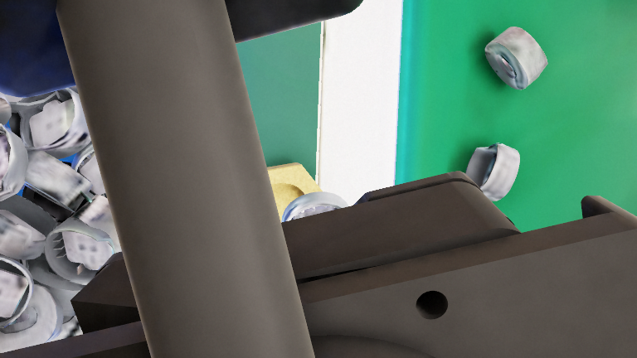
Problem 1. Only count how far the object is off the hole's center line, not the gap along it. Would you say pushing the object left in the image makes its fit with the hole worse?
No
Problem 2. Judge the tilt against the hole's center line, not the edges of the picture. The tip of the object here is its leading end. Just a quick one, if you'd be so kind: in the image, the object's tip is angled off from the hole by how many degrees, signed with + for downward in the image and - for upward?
-9°
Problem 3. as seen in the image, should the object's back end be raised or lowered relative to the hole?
it should be raised.
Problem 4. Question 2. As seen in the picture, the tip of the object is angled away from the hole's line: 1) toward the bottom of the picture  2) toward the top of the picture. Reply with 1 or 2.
2
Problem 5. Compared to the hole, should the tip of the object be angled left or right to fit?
Left.
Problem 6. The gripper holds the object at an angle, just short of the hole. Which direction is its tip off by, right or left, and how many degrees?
Right, 7 degrees
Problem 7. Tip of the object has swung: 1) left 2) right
2
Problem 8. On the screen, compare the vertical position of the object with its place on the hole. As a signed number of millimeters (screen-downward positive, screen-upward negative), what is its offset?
-7 mm
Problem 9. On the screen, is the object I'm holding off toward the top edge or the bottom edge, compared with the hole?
top
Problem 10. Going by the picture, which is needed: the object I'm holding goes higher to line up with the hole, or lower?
lower
